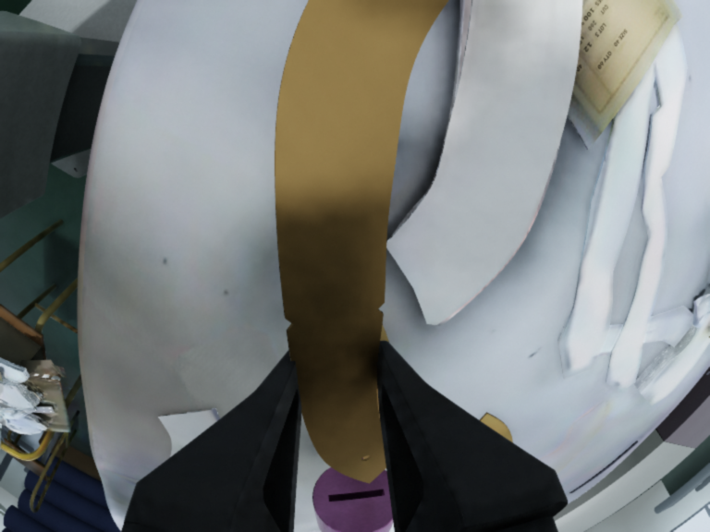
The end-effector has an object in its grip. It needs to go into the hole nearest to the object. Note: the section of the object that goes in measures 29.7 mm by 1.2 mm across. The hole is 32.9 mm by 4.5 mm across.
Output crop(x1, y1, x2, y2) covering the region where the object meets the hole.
crop(250, 310, 450, 510)
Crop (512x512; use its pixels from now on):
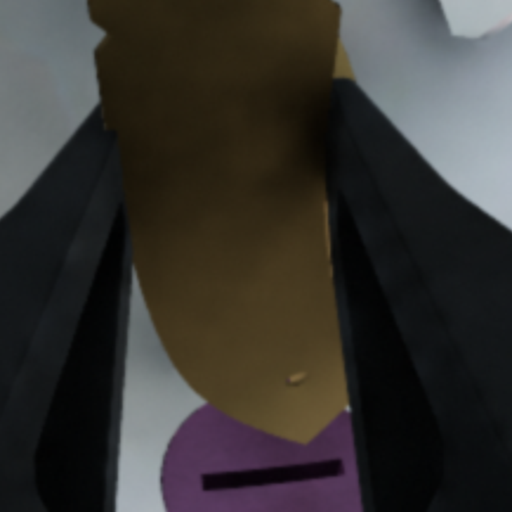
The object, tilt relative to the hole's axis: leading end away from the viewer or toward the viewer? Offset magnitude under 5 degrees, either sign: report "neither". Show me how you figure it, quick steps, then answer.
Leading end at [304, 442]
50 mm back along its center line: [317, 315]
If it were straight, that would be at [321, 319]
The difference has a component of 3.6 px away from the viewer
At about 4.81 px/mm, that's 3.6 / 4.81 = 0.7 mm
Its back end leans asin(0.7 / 50) = 1° that way, so its leading end points toward the viewer
Final answer: neither
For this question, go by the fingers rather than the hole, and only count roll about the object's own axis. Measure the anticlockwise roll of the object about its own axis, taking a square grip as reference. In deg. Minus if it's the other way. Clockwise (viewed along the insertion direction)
17
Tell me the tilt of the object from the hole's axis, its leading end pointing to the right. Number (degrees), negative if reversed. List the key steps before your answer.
Leading end at [304, 442]
50 mm back along its center line: [317, 315]
If it were straight, that would be at [321, 319]
The difference has a component of 4.7 px to the left
At about 5.97 px/mm, that's 4.7 / 5.97 = 0.8 mm
Its back end leans asin(0.8 / 50) = 1° that way, so its leading end points to the right
Final answer: 1
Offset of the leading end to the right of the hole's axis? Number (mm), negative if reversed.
6.0
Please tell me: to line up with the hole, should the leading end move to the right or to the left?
left
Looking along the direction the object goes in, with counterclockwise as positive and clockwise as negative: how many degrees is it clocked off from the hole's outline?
11°
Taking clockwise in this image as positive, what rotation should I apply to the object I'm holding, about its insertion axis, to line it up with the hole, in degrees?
+11°
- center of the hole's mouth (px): [273, 475]
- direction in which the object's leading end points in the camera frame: [-0.01, 0.89, 0.46]
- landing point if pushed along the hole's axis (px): [299, 480]
